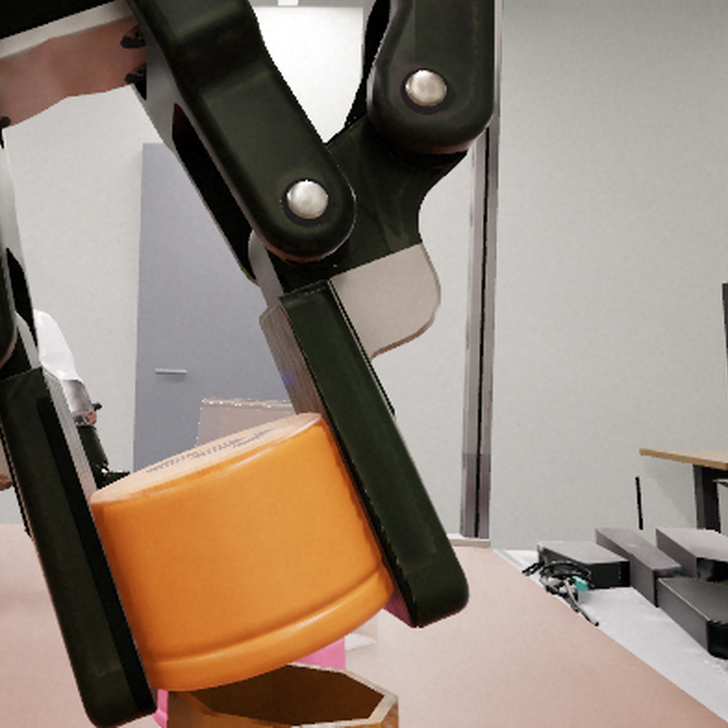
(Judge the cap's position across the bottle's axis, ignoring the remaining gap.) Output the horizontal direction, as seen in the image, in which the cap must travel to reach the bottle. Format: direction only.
right
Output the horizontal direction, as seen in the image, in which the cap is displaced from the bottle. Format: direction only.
left
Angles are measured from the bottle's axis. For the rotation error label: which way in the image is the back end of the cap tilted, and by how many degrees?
Left, 22°
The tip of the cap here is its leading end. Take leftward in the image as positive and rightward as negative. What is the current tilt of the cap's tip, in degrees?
-22°
